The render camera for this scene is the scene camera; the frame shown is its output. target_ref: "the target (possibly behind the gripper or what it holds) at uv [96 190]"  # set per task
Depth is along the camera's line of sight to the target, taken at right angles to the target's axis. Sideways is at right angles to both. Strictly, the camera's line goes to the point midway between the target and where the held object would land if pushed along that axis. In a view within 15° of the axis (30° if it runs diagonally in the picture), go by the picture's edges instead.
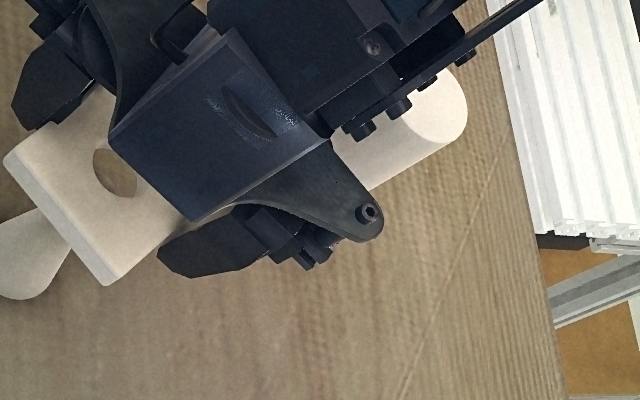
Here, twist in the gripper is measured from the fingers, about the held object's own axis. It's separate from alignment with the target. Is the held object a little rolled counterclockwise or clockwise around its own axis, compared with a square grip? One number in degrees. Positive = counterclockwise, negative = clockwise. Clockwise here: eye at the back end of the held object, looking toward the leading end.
-9
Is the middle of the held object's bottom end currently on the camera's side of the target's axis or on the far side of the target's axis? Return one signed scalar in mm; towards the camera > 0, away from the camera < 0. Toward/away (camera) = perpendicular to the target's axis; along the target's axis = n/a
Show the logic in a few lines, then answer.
Leading end at [107, 180], target at [96, 190]
Gap along the axis ≈ 0.8 mm
Pushed straight on, it lands at [106, 181]
Its miss has a component of 13.3 px away from the camera
Scale that way ≈ 3.11 px/mm
Offset = 13.3 / 3.11 = 4.3 mm
Answer: -4.3
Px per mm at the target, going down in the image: 3.7
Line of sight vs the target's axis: 32 deg
